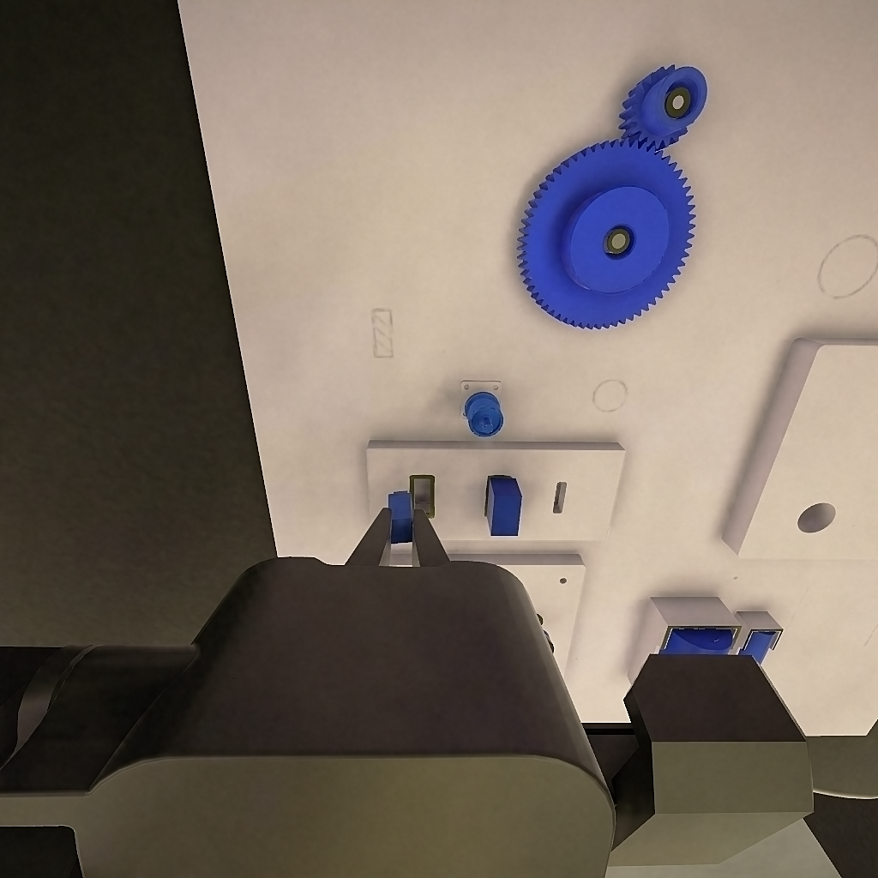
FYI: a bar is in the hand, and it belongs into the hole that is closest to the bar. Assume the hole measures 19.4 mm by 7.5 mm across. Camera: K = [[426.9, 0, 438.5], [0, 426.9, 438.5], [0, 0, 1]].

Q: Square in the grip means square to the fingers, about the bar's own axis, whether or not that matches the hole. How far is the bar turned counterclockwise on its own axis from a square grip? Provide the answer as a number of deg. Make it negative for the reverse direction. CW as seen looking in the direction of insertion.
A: 8

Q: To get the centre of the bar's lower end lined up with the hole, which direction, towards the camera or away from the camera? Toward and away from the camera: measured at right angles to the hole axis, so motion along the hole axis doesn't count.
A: towards

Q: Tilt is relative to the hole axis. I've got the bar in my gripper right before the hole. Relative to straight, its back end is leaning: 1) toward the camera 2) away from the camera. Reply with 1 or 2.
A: 1

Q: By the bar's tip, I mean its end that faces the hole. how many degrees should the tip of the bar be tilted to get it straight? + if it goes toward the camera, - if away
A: +17°

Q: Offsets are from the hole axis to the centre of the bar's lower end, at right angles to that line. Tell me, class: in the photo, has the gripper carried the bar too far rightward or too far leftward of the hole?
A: It has carried it too far leftward.

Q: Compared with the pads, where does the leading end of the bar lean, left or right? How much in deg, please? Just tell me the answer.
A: 0 degrees

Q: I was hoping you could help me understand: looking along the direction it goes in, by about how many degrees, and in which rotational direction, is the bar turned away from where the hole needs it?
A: 6° counterclockwise
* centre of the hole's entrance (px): (422, 496)
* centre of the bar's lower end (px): (402, 510)
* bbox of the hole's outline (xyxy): [414, 478, 430, 514]
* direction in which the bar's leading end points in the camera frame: [-0.06, -0.13, 0.99]
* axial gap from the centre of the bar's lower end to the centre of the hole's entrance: 8.8 mm
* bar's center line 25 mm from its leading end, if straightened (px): (398, 546)
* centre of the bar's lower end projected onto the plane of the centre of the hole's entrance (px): (403, 499)
